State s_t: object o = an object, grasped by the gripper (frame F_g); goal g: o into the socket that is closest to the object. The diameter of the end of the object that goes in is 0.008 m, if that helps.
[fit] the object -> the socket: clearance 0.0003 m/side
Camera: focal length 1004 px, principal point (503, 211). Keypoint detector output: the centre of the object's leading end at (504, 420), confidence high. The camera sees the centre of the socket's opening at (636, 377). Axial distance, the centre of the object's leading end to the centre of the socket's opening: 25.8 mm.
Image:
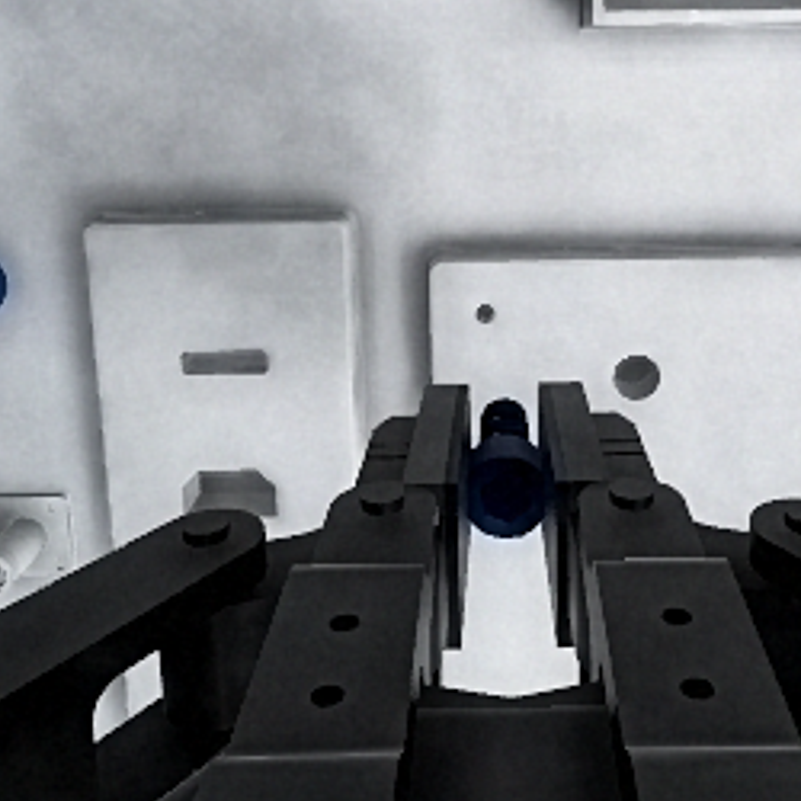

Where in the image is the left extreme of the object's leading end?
(480, 425)

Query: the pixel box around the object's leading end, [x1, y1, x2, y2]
[479, 397, 528, 443]

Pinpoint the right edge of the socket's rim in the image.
(659, 373)

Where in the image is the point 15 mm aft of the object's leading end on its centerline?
(505, 458)

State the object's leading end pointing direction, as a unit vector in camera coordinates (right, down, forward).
[-0.01, -0.18, 0.98]

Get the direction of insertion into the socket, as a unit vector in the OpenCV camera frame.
[0.00, -0.18, 0.98]

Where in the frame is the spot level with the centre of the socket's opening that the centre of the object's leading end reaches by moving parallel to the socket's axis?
(504, 369)

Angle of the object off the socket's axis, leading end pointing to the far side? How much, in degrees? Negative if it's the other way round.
0

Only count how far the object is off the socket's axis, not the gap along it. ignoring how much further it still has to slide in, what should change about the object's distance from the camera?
make it farther

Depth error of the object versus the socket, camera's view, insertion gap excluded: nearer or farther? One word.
nearer
